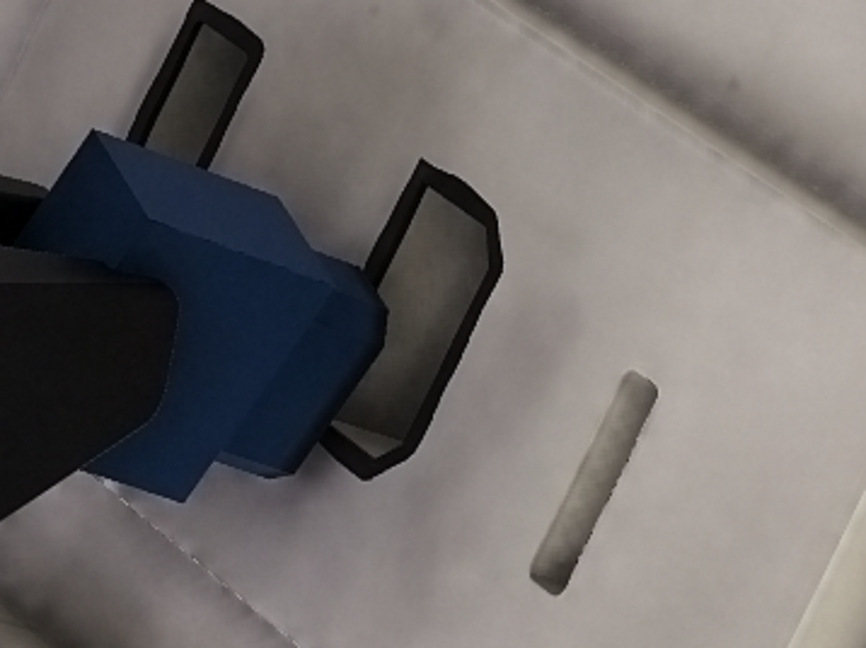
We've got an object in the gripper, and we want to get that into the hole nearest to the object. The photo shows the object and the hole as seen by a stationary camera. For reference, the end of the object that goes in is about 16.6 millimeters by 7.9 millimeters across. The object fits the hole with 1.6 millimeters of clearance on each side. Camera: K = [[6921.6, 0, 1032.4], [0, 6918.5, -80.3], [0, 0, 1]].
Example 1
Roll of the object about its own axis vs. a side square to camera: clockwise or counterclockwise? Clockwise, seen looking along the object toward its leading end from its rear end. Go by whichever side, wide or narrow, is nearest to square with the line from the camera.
clockwise
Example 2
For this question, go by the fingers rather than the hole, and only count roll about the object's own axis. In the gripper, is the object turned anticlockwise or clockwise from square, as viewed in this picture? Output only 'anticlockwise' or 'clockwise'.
clockwise
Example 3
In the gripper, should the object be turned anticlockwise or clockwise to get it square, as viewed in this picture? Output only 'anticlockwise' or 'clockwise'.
anticlockwise
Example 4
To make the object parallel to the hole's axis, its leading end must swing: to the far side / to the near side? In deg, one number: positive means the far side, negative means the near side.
1.1
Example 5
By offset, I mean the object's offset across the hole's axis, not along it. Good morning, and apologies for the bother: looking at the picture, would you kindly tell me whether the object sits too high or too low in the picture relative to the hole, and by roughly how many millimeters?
Too low, by 6 mm
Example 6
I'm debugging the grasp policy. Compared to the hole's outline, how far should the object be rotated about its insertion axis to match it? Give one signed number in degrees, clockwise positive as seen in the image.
-13.7°
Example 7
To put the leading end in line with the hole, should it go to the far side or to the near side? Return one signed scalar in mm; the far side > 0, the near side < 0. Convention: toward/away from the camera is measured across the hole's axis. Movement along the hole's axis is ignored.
-5
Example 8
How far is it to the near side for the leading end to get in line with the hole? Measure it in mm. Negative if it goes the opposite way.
5
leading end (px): [319, 380]
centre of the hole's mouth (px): [405, 326]
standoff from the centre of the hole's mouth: 2 mm
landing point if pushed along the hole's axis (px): [339, 387]
